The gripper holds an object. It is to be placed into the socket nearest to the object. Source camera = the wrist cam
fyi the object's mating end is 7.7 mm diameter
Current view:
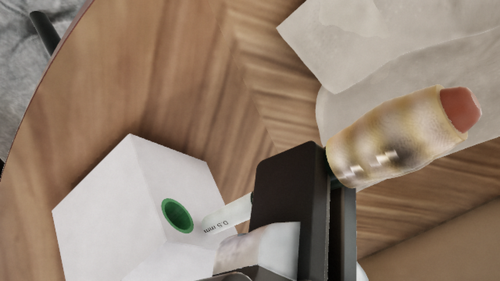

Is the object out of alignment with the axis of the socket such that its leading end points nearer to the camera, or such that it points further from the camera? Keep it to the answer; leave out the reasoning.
Further

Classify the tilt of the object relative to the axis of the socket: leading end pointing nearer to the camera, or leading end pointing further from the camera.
Further

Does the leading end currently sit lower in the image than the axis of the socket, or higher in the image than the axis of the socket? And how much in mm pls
8.5 mm lower

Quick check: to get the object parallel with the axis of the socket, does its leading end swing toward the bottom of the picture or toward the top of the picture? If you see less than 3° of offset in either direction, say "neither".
Down

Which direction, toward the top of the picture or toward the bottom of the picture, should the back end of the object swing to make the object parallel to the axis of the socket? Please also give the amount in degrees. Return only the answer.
11° up

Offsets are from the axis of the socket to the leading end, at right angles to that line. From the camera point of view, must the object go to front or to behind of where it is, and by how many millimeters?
To front, 6.5 mm

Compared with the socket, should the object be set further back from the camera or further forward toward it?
Further forward

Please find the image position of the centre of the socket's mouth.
(177, 215)

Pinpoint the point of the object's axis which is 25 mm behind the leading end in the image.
(263, 199)

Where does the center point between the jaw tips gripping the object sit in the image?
(305, 165)

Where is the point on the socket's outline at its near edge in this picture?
(170, 221)

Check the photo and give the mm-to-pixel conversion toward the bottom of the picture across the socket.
3.2

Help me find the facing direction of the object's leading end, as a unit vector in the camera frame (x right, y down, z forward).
[-0.71, 0.41, 0.57]

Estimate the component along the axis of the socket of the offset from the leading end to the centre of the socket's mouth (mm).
1.7

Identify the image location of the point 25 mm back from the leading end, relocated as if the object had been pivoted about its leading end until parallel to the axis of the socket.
(262, 179)

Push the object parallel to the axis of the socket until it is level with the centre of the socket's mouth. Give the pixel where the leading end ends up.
(202, 229)
